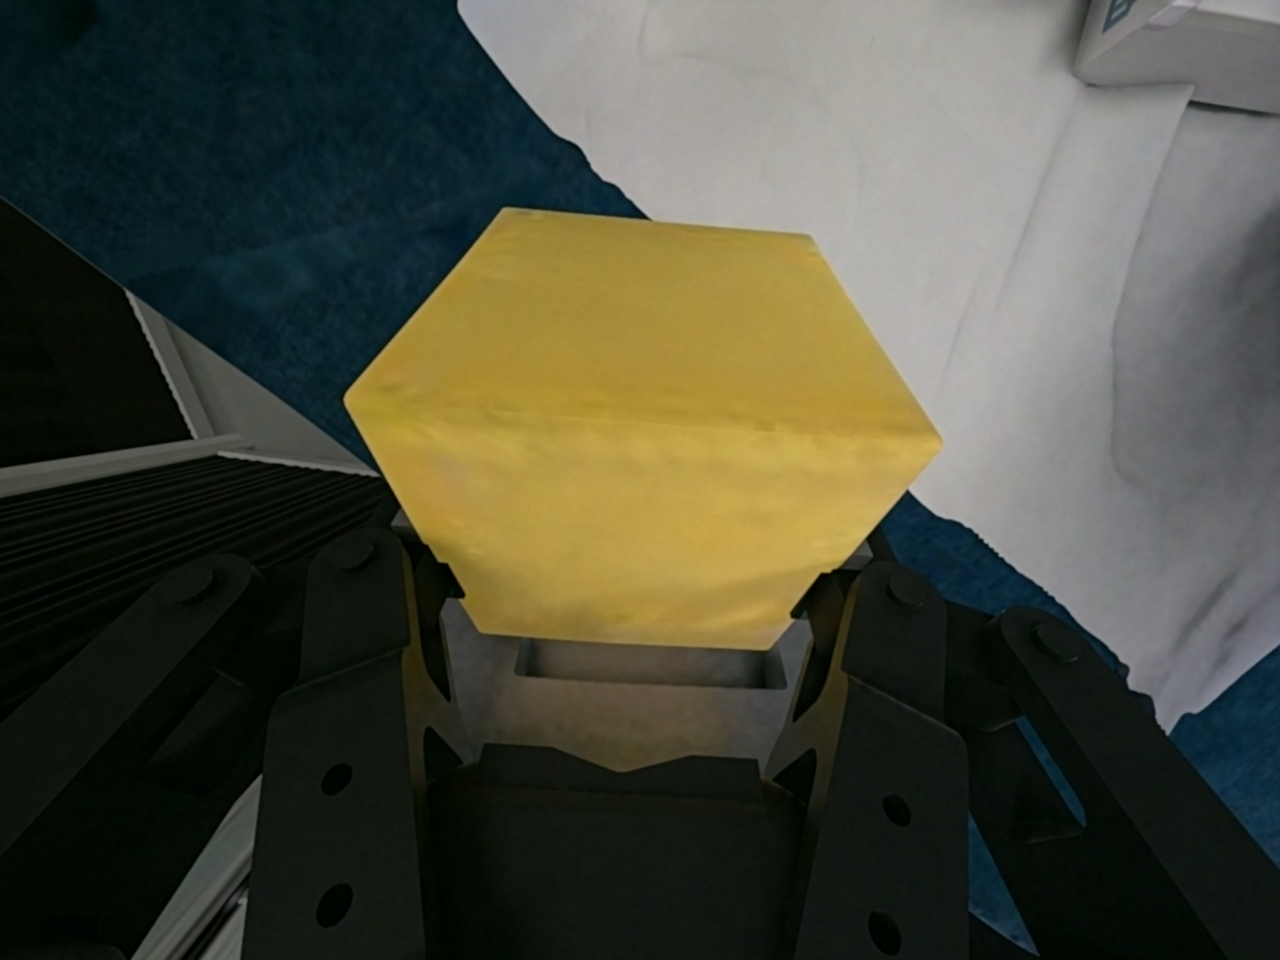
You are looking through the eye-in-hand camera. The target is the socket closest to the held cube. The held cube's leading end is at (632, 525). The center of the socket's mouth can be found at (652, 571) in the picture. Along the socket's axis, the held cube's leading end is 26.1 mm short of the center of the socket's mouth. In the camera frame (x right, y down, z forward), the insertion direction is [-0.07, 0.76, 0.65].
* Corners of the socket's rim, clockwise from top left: (560, 489), (744, 502), (789, 693), (512, 676)
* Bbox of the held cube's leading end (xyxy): [477, 436, 769, 655]
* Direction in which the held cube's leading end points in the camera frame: [-0.07, 0.66, 0.75]
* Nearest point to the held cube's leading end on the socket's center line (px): (660, 518)
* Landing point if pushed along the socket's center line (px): (628, 579)

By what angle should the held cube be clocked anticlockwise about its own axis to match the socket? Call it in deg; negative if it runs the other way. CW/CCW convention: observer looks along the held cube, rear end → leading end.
0

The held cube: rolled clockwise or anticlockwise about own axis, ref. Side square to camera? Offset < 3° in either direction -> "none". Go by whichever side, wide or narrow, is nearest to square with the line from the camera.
none

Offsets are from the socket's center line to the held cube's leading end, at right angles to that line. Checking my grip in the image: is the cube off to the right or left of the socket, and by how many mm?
Left, 8.0 mm

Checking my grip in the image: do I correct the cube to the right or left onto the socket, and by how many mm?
Right, 8.0 mm

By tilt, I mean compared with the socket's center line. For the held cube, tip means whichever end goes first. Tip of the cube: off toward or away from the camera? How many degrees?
Away, 8°

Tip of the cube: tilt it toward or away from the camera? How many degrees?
Toward, 8°

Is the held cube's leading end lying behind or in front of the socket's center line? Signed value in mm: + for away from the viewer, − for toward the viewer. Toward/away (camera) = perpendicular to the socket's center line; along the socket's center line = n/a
-4.3

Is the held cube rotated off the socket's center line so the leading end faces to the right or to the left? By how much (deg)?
Left, 1°
